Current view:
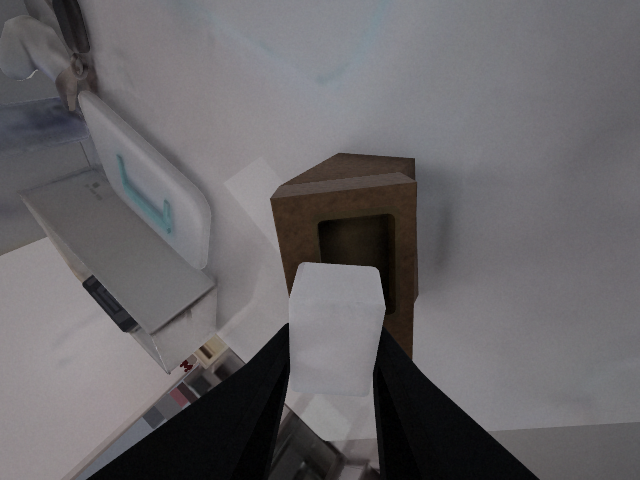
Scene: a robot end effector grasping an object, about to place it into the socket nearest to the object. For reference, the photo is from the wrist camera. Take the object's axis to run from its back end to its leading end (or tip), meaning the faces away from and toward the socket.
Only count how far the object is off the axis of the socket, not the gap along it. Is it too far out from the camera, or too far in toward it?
Too far out from the camera, 10 mm.
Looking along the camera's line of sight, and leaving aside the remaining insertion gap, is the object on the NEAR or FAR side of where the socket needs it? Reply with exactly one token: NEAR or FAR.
FAR
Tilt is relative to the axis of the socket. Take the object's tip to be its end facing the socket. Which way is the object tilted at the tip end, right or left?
Right
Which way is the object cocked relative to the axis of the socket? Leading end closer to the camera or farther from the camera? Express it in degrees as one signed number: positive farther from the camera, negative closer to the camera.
-6
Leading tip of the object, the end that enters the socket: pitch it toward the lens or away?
Away
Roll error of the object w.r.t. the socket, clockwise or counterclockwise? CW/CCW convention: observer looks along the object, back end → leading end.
Clockwise
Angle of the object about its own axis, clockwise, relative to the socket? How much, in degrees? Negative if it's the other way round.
8
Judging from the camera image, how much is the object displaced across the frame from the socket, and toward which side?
14 mm toward the left
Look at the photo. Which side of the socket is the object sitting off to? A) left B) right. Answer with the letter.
A
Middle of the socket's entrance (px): (357, 272)
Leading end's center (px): (333, 311)
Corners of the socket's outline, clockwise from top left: (312, 221), (395, 212), (395, 315), (326, 321)
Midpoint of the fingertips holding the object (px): (333, 335)
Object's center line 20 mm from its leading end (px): (331, 349)
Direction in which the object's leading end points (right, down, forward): [0.09, -0.49, 0.87]
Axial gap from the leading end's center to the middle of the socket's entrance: 14 mm
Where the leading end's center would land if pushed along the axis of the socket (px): (332, 293)
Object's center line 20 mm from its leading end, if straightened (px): (336, 345)
